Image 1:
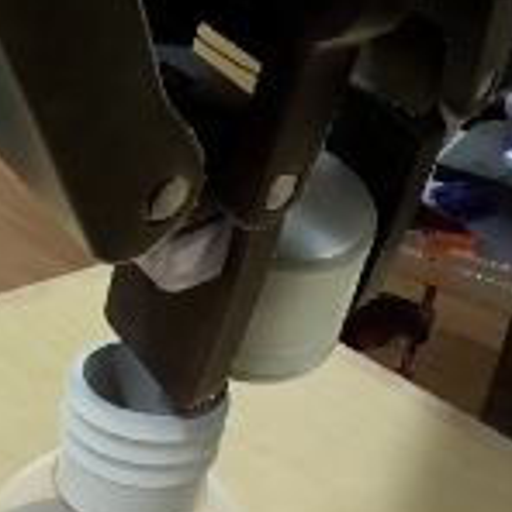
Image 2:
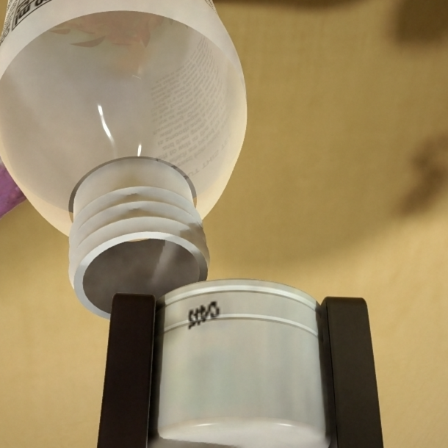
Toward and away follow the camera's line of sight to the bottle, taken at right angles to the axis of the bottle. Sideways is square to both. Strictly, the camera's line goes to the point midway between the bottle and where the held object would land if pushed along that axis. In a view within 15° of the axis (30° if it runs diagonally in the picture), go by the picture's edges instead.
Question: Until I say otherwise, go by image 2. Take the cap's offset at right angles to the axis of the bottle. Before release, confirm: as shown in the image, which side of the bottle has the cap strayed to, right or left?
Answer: Right

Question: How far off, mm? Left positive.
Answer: -15.9 mm

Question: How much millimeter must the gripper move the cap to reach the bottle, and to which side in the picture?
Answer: 15.9 mm to the left

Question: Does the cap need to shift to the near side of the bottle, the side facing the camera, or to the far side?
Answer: near

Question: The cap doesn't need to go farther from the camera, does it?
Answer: No, it doesn't.

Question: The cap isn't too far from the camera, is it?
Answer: Yes, it is.

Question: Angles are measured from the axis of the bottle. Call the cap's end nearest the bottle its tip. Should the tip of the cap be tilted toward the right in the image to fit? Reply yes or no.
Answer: no

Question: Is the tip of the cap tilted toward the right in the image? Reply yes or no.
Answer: yes

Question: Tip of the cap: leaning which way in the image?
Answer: Right

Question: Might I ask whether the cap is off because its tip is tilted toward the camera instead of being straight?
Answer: Yes

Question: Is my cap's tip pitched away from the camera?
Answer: No.
